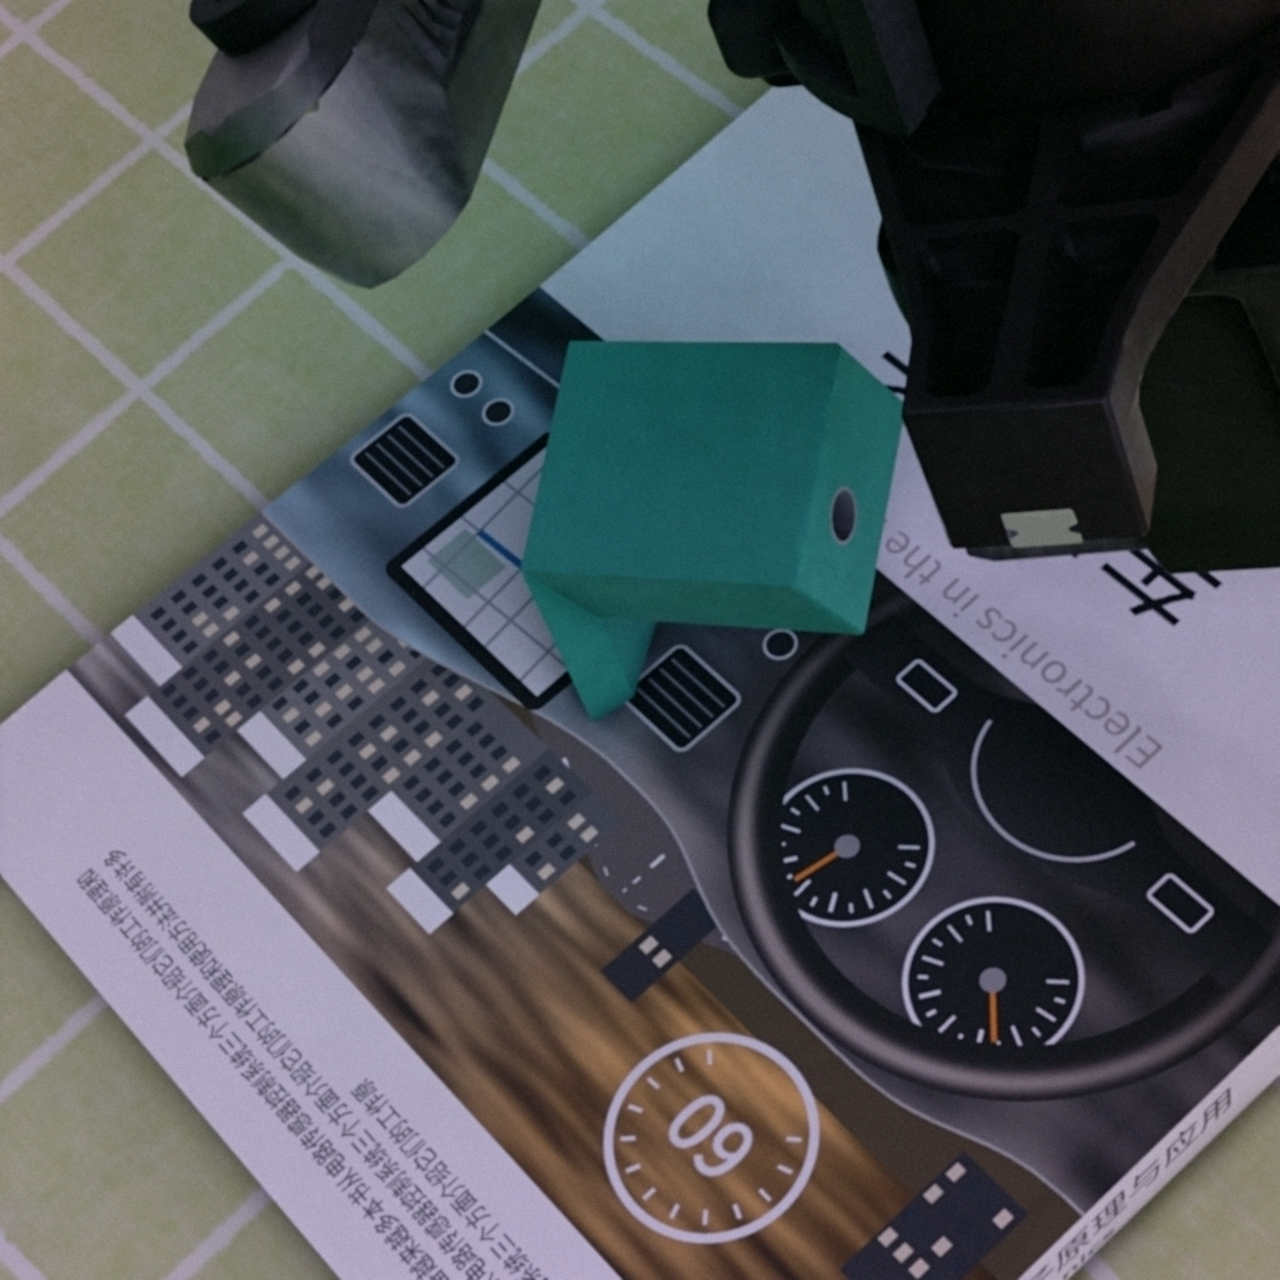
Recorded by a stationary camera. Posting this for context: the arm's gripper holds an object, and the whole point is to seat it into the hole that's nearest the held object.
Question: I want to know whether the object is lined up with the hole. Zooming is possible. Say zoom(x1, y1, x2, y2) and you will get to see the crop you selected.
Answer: zoom(770, 420, 1030, 680)
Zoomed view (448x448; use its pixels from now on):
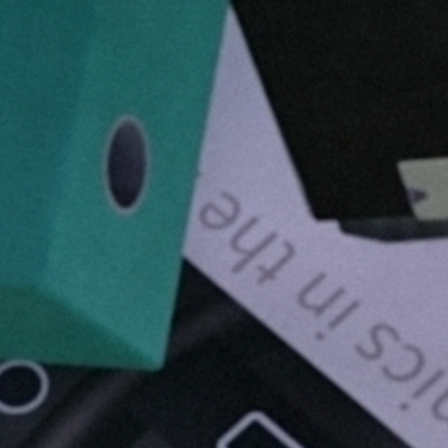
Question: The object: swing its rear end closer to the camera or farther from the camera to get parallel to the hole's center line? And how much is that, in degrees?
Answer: 7° closer
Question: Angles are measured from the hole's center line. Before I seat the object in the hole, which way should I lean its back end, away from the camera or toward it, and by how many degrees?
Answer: Toward the camera, by 7 degrees.
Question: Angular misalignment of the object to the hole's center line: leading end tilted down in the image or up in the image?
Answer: down
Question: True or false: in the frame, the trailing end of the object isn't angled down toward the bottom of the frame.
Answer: True
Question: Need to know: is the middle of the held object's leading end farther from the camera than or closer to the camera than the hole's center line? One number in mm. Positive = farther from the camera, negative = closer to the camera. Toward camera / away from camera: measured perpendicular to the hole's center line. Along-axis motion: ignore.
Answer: 0.1
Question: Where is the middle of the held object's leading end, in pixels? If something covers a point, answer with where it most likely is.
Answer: (341, 209)
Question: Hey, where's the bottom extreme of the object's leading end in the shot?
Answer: (344, 240)
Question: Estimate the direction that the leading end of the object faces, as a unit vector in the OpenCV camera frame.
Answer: [-0.92, 0.07, 0.40]
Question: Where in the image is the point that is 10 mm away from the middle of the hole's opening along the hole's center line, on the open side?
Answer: (237, 169)
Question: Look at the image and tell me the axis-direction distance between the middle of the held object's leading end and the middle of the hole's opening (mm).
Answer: 19.2
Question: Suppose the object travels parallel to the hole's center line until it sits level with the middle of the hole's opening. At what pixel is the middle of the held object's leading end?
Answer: (126, 199)
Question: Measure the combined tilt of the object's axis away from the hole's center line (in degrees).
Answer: 10
